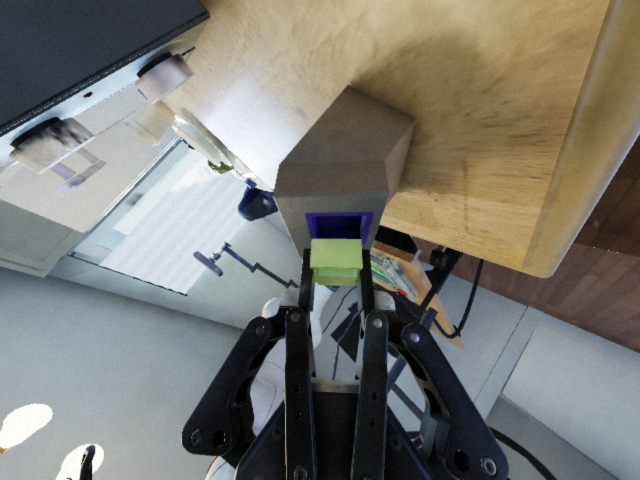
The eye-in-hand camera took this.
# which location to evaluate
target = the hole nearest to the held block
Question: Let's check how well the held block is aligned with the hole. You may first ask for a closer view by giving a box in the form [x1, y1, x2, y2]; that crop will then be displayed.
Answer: [270, 200, 400, 330]
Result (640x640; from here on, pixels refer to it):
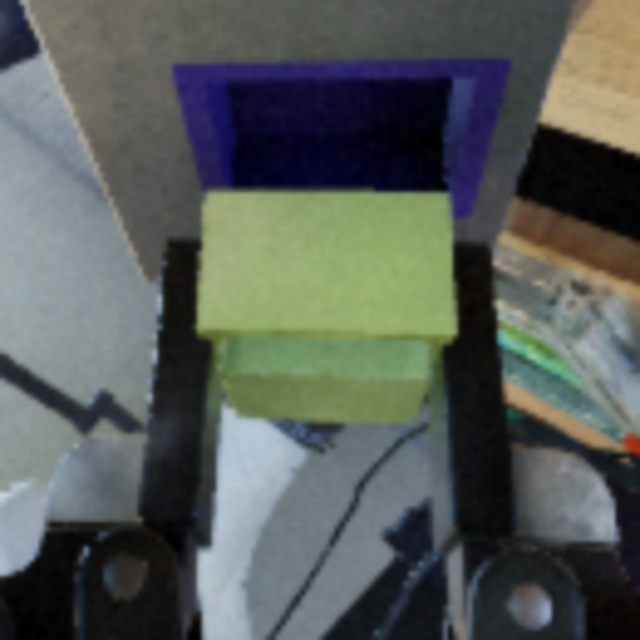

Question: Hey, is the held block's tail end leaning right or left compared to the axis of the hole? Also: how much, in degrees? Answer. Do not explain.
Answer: 1° left

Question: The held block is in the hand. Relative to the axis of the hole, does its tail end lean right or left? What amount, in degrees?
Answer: 1° left

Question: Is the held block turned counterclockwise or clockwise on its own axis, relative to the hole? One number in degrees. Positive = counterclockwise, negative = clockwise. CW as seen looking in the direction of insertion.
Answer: -1

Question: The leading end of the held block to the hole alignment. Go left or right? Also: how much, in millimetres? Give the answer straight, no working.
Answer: 1.9 mm right

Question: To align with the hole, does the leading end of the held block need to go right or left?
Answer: right

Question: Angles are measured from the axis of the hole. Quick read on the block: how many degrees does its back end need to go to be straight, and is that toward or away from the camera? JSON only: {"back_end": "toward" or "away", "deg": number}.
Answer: {"back_end": "toward", "deg": 4}

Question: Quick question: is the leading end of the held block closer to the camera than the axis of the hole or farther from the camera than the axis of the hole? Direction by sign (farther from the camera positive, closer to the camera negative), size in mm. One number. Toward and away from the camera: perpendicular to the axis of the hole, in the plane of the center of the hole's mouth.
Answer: 1.9

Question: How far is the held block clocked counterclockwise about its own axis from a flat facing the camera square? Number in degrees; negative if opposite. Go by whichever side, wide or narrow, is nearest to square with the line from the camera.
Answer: 0

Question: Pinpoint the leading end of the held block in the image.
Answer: (326, 237)

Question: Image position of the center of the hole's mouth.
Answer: (338, 150)

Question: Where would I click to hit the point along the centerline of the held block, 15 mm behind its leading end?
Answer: (325, 337)

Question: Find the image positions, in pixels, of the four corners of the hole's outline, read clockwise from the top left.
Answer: (204, 81), (476, 77), (448, 206), (230, 207)

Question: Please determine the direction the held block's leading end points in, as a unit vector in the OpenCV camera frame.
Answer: [0.04, -0.91, 0.42]

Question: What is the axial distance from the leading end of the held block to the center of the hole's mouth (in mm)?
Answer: 13.6

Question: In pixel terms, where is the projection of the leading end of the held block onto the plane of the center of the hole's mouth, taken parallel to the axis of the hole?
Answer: (326, 156)
